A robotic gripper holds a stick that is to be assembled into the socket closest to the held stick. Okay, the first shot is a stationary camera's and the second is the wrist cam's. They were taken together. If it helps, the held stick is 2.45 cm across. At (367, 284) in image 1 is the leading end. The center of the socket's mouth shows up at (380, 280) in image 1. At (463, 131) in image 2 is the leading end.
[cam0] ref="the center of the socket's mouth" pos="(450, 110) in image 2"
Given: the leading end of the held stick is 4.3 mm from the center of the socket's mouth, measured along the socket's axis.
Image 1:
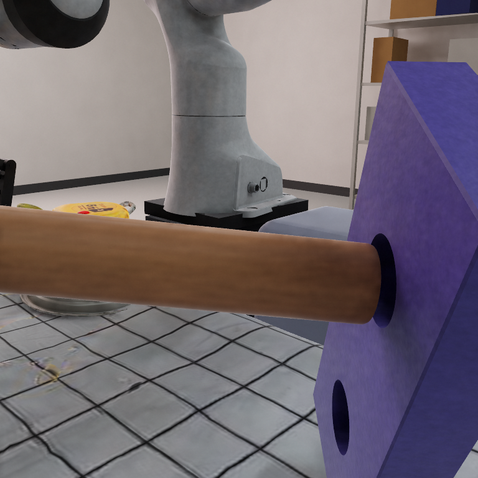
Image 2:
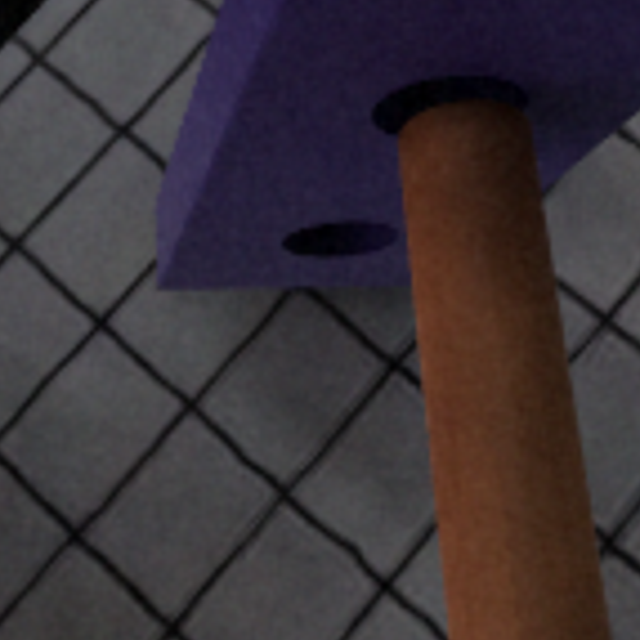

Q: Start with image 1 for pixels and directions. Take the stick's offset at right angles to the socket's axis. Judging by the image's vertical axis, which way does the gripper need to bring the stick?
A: Up
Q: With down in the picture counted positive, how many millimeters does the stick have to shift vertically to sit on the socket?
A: -1.1 mm
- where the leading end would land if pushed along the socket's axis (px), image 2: (461, 109)
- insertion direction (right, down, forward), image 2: [-0.11, -0.95, 0.29]
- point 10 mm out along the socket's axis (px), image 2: (456, 160)
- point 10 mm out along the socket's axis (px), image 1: (347, 280)
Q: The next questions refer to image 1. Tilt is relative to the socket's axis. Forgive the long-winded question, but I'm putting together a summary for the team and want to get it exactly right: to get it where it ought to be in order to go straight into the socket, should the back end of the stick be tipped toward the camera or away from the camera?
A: Away
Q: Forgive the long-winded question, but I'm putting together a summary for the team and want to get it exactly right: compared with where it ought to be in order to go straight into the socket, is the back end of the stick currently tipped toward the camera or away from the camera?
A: Toward
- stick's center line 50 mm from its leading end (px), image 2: (498, 397)
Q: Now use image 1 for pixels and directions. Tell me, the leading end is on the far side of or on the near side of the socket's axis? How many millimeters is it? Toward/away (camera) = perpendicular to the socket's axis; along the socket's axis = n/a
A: near side, 1.7 mm
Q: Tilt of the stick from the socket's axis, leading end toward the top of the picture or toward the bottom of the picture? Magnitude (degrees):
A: down, 6 deg
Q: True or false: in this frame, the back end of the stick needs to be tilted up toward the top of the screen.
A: False
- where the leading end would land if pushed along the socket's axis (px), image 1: (382, 283)
